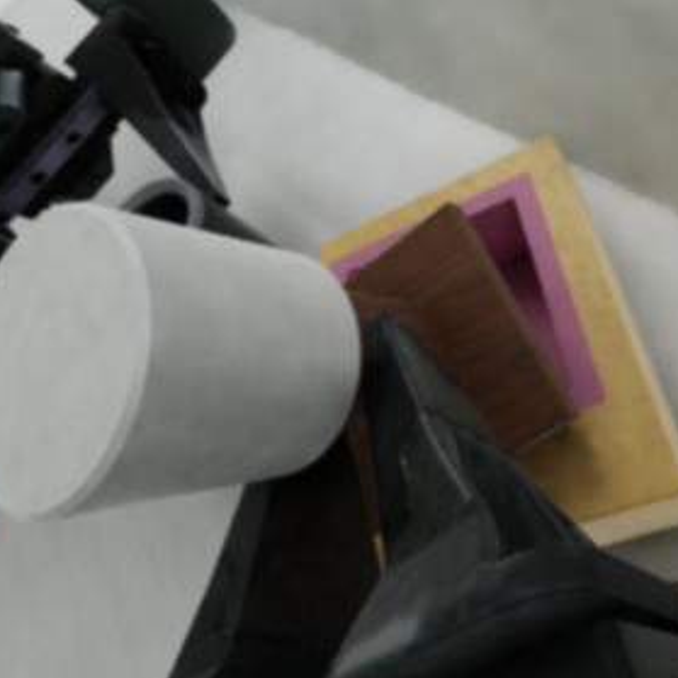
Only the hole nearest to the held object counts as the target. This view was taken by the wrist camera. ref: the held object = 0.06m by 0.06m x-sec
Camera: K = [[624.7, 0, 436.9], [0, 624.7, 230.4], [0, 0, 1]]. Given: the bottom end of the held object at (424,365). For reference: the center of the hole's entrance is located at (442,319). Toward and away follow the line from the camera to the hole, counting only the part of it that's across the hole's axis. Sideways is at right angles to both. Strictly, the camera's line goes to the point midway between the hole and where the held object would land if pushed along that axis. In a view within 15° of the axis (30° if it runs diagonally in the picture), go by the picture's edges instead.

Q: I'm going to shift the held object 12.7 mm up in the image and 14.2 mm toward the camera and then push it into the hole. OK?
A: No. That move goes the wrong way. Swing the held object's tail end 14.5° up in the image and 8.8° away from the camera, pivoting on its leading end. Turn it 10.0° clockwise, as seen from its tail end. Move the held object 12.7 mm up in the image and 14.2 mm away from the camera. Then guide it straight in.
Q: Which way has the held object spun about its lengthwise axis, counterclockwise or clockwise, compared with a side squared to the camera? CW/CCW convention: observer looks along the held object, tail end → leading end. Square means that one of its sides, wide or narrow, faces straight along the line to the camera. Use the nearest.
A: Counterclockwise
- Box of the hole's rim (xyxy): [346, 195, 572, 457]
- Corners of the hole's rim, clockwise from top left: (346,272), (513,195), (572,384), (363,457)
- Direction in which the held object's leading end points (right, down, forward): [0.49, 0.20, 0.85]
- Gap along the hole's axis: 14.3 mm
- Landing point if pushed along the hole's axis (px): (449,381)
